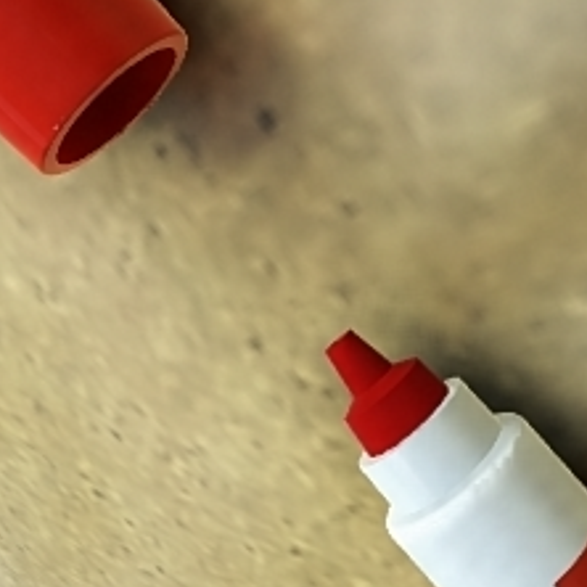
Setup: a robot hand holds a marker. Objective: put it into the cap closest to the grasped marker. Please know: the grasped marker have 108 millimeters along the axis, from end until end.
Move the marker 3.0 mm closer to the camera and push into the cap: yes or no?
No. Swing the marker's tail end 3° right and 6° farther from the camera, pivoting on its leading end. Then make that move, and guide it straight in.
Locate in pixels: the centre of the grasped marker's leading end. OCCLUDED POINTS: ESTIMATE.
(337, 340)
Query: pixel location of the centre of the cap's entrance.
(117, 107)
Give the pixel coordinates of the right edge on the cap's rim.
(175, 51)
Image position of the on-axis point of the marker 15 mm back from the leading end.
(443, 461)
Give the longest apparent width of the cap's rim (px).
162
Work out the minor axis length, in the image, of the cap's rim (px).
42
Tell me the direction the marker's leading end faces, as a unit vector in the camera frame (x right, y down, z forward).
[-0.66, -0.75, -0.05]
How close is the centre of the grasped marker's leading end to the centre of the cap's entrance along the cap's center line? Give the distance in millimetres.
27.2 mm
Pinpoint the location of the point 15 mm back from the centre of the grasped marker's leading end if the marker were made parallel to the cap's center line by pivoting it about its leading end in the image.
(446, 452)
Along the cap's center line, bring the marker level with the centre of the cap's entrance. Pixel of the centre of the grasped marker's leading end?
(120, 117)
